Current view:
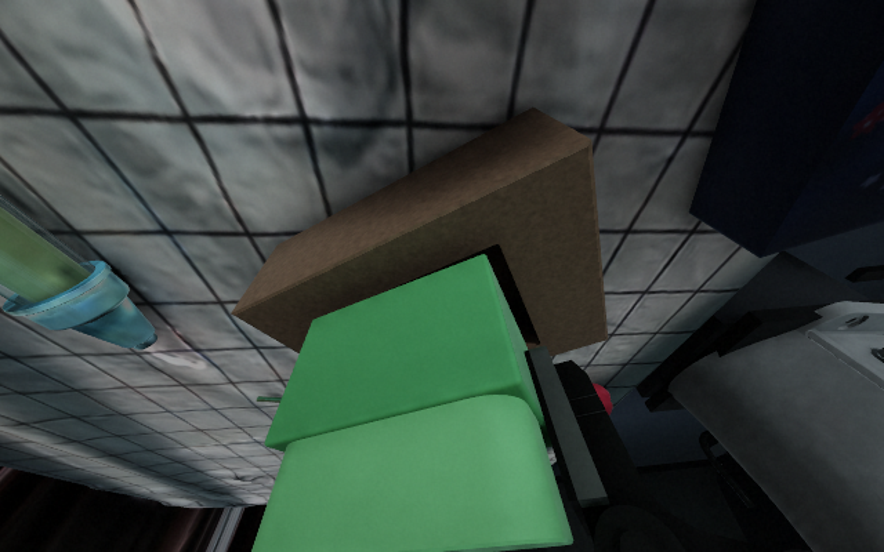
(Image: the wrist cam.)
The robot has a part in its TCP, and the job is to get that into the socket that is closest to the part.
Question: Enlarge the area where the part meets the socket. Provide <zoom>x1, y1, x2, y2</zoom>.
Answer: <zoom>140, 62, 630, 552</zoom>
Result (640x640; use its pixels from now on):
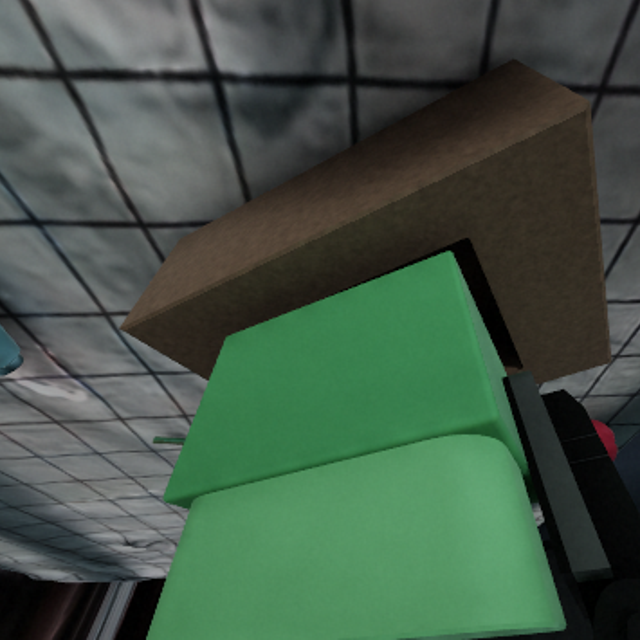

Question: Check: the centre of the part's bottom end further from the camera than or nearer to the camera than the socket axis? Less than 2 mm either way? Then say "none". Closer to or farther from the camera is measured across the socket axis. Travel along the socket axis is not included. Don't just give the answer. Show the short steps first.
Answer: Leading end at [384, 362], socket at [403, 350]
Gap along the axis ≈ 9.0 mm
Pushed straight in, it lands at [383, 338]
Its miss has a component of 14.4 px nearer to the camera
Scale that way ≈ 1.9 px/mm
Offset = 14.4 / 1.9 = 7.6 mm
Answer: nearer

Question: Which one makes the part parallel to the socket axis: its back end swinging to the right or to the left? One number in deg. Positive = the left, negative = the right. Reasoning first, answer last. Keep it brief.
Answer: Leading end at [384, 362]
50 mm back along its center line: [392, 590]
If it were straight, that would be at [398, 589]
The difference has a component of 6.2 px to the left
At about 5.37 px/mm, that's 6.2 / 5.37 = 1.2 mm
Its back end leans asin(1.2 / 50) = 1° that way, so its leading end points to the right
Answer: -1

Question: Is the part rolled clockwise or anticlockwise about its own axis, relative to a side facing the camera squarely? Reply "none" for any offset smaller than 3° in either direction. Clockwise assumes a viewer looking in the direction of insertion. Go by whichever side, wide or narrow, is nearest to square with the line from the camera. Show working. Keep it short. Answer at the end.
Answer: Across its leading end, its midline runs from [296, 390] to [487, 330]
Square to the camera, that would run from [277, 367] to [488, 358]
So it's rolled about 25° anticlockwise
Answer: anticlockwise
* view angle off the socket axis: 54°
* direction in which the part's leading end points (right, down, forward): [-0.05, -0.67, 0.74]
